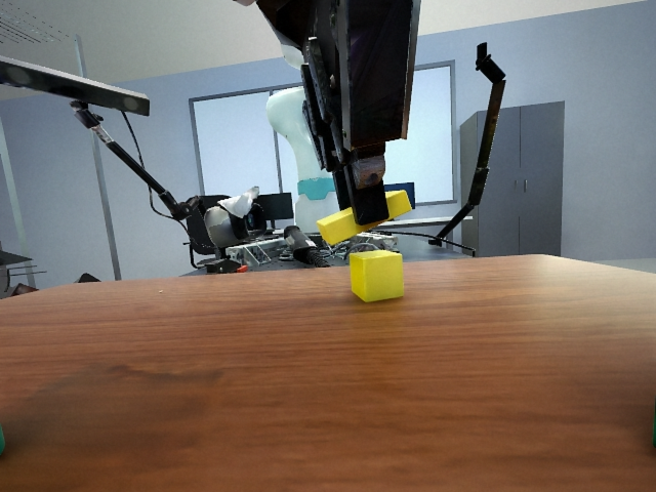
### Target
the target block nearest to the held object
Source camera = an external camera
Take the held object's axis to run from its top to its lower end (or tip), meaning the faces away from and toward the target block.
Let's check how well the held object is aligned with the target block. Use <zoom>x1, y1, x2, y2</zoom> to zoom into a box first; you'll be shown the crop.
<zoom>300, 190, 440, 330</zoom>
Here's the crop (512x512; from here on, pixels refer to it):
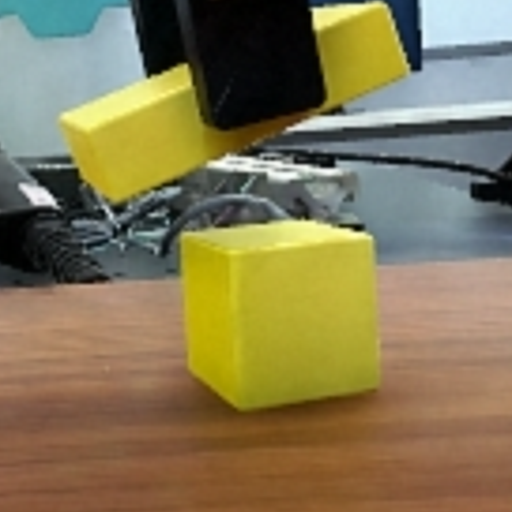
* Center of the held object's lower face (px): (238,131)
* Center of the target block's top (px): (271,232)
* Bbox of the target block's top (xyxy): [176, 217, 379, 250]
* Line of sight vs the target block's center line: 81.5°
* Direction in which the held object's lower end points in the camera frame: [0.36, 0.90, 0.24]
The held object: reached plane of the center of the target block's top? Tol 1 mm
No
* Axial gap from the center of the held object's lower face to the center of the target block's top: 20.1 mm
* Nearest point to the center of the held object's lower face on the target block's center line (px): (265,129)
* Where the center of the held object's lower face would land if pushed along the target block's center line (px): (244,233)
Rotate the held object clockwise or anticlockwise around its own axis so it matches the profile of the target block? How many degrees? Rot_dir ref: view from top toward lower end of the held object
Anticlockwise, 1.8°
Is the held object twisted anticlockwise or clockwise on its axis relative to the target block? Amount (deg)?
Clockwise, 1.8°
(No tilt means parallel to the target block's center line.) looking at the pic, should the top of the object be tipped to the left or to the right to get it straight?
right
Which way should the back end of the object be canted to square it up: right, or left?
It should be canted right.
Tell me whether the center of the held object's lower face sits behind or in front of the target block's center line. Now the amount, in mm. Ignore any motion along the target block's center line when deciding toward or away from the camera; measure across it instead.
Hard to tell from this view: probably between 4.0 mm in front and 17.0 mm behind. I'd look again from closer, or from another side.
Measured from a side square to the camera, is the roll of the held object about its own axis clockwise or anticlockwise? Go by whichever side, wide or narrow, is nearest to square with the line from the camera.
Anticlockwise
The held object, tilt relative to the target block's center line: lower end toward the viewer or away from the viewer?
Away
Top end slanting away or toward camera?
toward
